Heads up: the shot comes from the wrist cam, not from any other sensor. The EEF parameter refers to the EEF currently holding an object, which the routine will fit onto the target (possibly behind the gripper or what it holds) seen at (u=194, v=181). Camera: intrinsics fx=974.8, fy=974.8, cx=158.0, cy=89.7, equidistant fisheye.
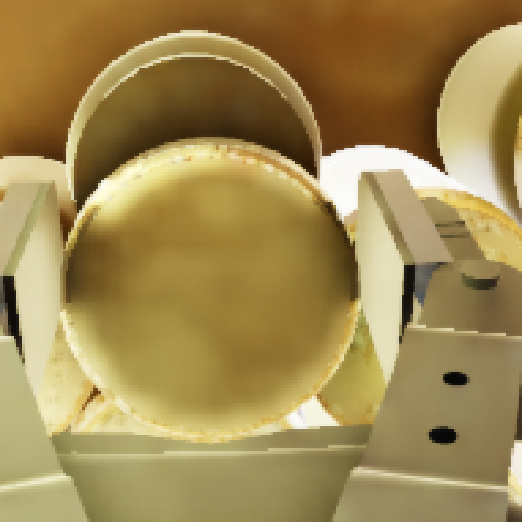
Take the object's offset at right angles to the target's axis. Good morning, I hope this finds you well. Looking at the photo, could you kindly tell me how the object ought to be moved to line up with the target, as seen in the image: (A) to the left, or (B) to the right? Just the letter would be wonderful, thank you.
A
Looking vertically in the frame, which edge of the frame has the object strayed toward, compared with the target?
The bottom edge
